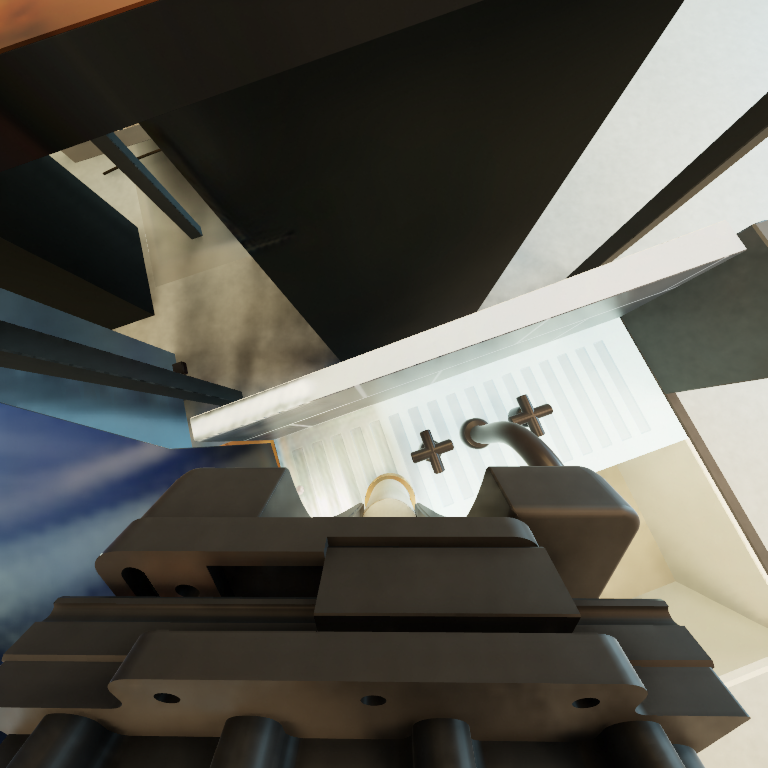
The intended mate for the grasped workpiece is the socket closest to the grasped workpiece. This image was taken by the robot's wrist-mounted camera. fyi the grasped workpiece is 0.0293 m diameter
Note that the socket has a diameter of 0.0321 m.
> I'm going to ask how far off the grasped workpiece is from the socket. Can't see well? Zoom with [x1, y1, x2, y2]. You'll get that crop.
[350, 450, 450, 550]
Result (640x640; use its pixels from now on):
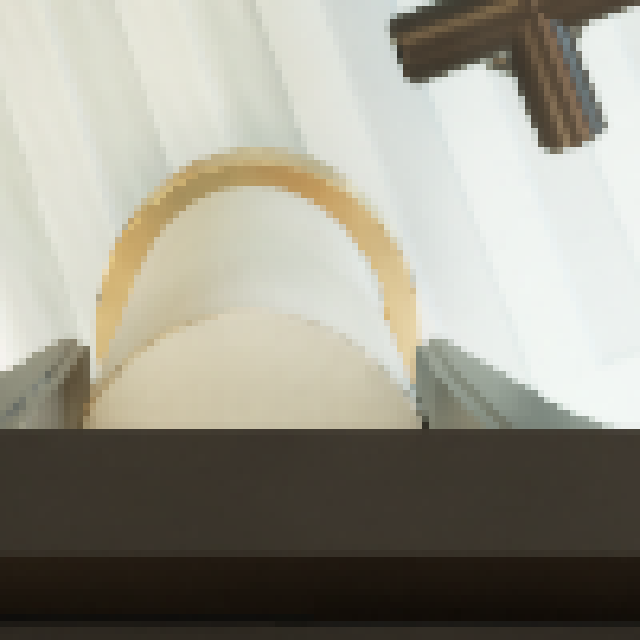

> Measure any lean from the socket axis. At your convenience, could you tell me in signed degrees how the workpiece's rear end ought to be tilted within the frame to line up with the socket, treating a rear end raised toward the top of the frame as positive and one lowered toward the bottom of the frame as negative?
-2.6°

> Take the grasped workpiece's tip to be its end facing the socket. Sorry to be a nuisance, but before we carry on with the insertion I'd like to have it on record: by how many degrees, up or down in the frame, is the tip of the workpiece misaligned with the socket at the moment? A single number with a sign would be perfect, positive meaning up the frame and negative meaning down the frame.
-2.6°

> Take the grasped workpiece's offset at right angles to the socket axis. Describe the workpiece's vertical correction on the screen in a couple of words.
Move it down

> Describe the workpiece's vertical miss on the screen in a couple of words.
Too far up

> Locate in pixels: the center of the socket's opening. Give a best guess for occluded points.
(257, 332)

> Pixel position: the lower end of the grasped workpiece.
(253, 310)

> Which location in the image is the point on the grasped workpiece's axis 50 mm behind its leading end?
(253, 403)

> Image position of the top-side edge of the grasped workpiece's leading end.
(253, 185)

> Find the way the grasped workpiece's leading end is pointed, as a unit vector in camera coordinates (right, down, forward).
[0.02, 0.24, 0.97]

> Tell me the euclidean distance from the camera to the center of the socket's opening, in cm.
23.3 cm

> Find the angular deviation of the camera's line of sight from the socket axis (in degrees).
12.6 deg

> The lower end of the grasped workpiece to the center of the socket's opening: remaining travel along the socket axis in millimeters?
Can't tell exactly from nearly end-on: probably 0 to 7 mm. A look from the side would settle it.

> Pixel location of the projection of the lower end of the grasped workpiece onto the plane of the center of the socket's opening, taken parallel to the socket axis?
(253, 307)

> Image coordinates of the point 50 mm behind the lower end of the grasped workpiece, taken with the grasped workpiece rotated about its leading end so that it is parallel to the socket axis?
(245, 429)
